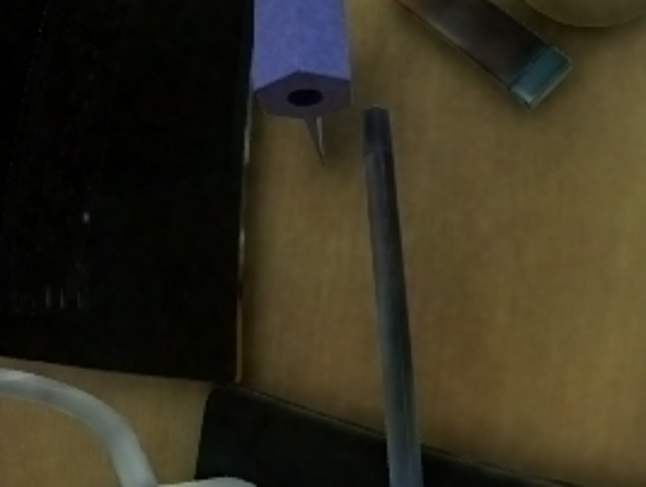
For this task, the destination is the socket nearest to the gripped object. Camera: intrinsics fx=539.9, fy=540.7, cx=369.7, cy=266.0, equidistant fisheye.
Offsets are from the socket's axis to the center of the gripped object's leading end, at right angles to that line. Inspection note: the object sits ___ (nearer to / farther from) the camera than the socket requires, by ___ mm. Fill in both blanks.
Nearer to, 7.5 mm
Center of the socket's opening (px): (305, 97)
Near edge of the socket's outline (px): (303, 88)
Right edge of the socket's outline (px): (323, 96)
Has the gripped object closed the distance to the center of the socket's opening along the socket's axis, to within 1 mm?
No
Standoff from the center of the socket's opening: 10.7 mm
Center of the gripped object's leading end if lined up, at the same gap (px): (306, 127)
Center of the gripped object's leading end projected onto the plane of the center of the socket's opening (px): (371, 81)
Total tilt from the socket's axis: 0°
